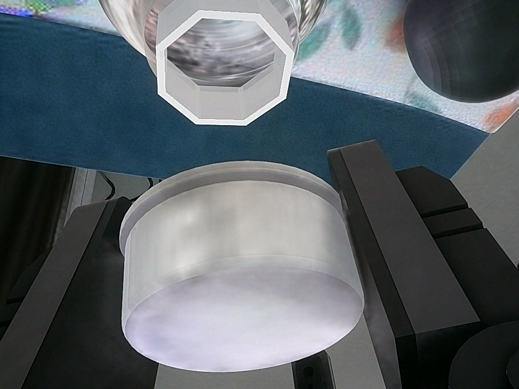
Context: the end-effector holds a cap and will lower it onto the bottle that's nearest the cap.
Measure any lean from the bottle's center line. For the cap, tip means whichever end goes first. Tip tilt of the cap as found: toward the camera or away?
As found, the tip is tilted 3° toward the camera.
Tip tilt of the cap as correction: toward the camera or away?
As correction, the tip should be tilted 3° away from the camera.
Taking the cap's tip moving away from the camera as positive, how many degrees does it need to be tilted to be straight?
3°
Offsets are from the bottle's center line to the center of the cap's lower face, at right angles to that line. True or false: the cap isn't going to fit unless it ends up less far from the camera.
True
